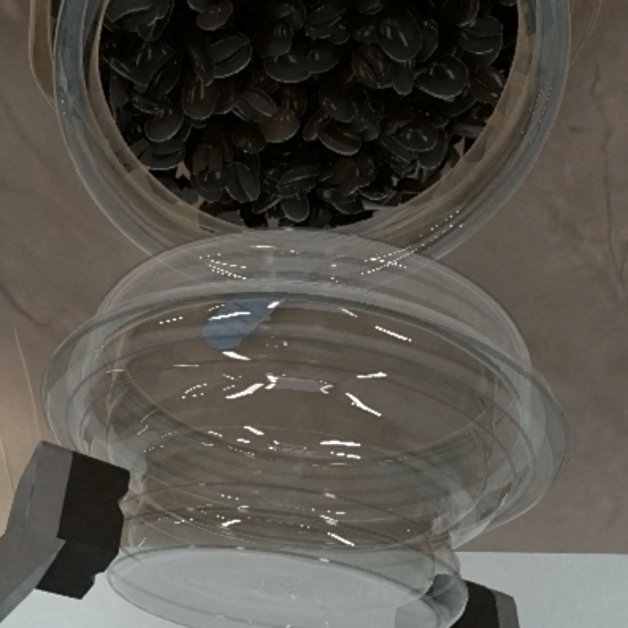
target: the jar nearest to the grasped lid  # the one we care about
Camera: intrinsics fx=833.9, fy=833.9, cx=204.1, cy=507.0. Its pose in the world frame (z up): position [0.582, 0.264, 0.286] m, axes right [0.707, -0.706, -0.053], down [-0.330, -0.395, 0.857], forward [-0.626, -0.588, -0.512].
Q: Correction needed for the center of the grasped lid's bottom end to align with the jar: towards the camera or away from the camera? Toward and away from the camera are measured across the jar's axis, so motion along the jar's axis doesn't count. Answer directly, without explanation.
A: Towards
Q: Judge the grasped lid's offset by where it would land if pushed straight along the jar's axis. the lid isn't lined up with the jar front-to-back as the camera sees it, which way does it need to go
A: forward, toward the camera
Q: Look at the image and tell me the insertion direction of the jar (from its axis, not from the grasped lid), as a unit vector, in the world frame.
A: [0.00, 0.00, -1.00]
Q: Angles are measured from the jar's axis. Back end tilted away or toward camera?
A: away
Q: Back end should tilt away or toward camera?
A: toward
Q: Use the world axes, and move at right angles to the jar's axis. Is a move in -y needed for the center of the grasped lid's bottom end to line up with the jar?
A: No
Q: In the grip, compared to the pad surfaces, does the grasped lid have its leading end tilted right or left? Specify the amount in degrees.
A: Left, 0.3°
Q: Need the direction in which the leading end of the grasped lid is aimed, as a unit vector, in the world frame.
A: [0.18, 0.03, -0.98]
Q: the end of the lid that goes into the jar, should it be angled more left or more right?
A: left
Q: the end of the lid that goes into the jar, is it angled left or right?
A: right
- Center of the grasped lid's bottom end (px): (303, 370)
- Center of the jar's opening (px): (302, 124)
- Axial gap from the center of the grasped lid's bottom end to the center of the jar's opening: 40.8 mm
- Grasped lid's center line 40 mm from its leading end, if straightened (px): (305, 555)
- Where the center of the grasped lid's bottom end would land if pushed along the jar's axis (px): (302, 224)
